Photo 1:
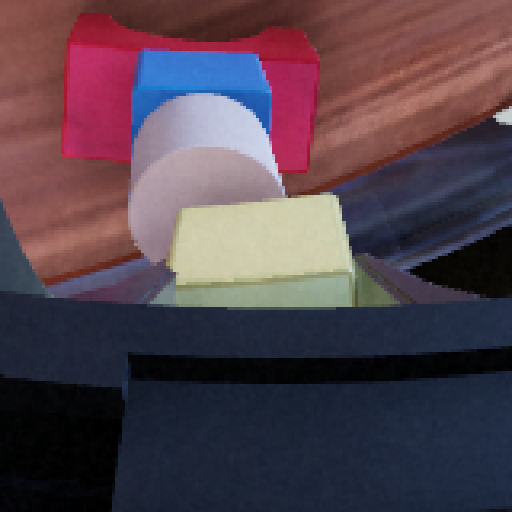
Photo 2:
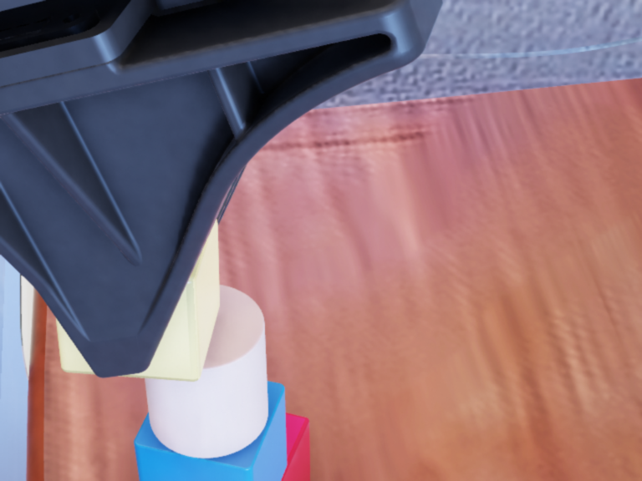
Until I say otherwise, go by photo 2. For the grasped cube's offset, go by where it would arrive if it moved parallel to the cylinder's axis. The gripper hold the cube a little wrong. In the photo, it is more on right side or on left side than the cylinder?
Left side
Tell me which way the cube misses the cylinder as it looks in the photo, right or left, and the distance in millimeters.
Left, 13.5 millimeters
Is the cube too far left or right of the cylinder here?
left
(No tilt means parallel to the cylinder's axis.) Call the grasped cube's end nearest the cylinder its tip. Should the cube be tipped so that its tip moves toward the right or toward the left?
Its tip should move toward the right.
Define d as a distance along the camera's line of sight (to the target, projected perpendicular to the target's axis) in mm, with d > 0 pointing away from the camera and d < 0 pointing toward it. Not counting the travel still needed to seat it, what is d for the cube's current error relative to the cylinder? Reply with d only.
-5.5
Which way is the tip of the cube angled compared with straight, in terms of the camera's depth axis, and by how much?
Toward the camera, 5.6°
